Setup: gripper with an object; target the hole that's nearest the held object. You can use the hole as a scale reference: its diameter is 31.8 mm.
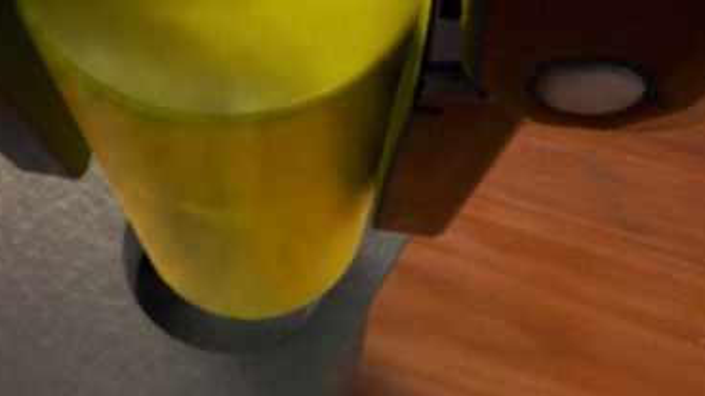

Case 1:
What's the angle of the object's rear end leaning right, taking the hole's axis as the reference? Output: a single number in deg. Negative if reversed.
-5
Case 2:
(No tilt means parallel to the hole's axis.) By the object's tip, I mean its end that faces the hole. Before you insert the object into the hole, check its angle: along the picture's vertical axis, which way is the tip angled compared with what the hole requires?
Down
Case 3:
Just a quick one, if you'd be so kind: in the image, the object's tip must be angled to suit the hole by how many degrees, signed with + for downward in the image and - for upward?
-3°
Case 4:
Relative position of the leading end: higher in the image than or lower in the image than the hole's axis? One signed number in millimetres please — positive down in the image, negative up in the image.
-0.9
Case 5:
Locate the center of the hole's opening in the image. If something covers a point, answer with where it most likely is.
(228, 249)
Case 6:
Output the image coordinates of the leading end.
(252, 210)
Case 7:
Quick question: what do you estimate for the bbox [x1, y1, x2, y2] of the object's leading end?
[140, 107, 363, 319]
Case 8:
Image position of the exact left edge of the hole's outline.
(122, 246)
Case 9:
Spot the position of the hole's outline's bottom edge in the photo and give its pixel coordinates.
(227, 353)
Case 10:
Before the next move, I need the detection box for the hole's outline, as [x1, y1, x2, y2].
[122, 148, 332, 352]
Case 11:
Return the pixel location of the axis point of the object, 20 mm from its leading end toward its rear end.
(246, 150)
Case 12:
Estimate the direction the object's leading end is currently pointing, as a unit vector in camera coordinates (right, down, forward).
[-0.02, 0.18, 0.98]
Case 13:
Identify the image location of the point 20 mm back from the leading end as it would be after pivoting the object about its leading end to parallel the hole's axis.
(263, 159)
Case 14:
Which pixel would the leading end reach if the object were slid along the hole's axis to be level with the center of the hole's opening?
(244, 243)
